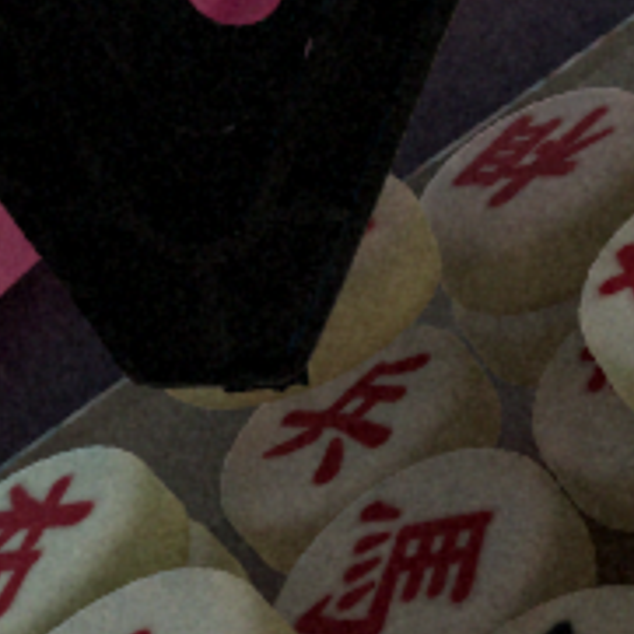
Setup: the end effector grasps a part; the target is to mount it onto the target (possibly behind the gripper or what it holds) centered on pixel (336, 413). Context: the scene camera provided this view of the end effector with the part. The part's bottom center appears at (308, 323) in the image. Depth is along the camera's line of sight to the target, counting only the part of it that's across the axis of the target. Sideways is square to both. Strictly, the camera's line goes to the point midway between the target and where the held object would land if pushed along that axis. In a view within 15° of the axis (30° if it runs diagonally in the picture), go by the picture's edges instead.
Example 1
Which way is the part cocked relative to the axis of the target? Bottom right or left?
left
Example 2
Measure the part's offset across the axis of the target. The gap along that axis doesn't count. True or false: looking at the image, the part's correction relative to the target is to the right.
False
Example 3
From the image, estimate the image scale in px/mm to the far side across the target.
5.2
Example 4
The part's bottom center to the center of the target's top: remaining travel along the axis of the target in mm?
10 mm
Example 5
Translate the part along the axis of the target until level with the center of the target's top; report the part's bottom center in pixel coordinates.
(367, 397)
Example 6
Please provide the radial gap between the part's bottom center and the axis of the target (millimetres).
3 mm
